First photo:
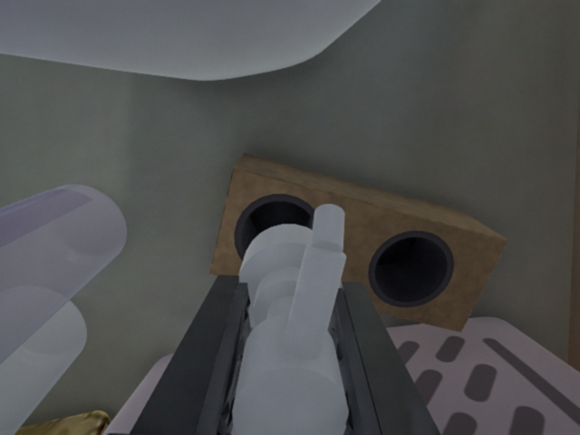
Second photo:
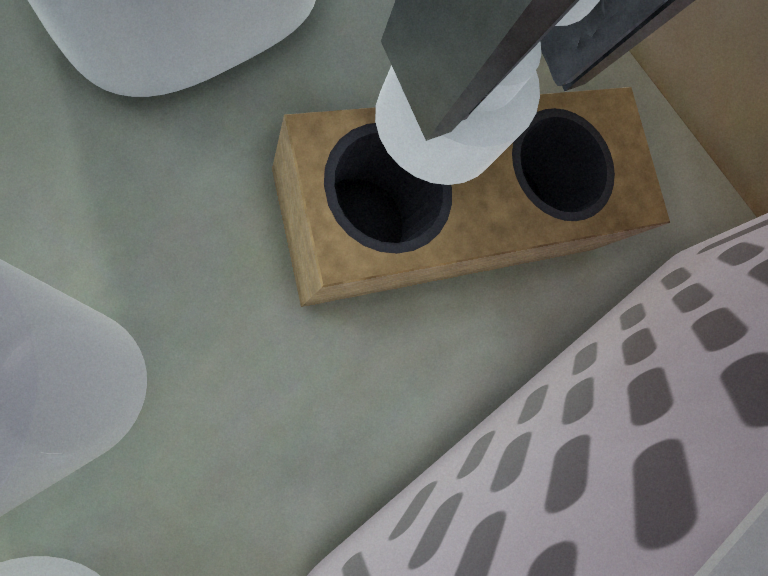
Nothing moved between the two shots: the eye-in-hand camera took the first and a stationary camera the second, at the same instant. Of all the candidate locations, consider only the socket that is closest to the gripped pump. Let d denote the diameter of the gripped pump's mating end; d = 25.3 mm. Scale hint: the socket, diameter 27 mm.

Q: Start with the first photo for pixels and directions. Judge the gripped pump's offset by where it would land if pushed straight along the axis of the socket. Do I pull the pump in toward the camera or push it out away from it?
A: Push it out away from the camera, 2.1 mm.
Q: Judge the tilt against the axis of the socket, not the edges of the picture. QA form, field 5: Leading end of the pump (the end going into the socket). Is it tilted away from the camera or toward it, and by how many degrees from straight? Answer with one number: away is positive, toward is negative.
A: 6°
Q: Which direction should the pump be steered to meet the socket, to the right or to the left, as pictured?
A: It should be steered to the left.
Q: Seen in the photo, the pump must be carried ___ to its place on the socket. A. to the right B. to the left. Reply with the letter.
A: B
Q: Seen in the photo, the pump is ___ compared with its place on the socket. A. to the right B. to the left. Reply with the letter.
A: A
